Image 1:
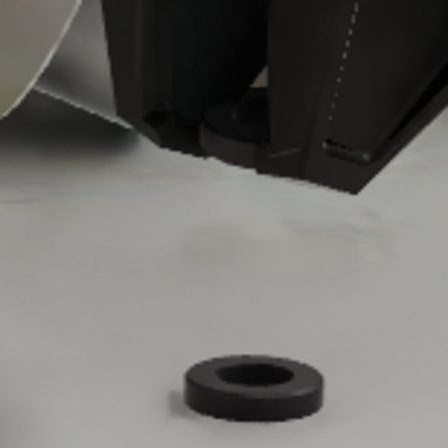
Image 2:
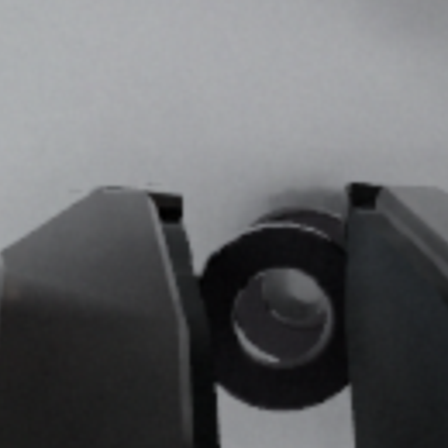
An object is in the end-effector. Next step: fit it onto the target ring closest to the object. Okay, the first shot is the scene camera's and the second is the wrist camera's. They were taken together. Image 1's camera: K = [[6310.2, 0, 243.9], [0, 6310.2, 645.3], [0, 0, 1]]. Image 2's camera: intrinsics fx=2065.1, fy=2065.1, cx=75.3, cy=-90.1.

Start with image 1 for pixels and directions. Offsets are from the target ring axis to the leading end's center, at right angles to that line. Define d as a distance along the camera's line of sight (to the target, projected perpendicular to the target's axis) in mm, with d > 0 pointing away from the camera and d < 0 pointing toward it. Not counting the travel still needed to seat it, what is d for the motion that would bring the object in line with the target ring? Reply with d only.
6
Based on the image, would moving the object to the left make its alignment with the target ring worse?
No
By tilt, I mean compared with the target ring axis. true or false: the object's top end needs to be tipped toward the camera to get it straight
false
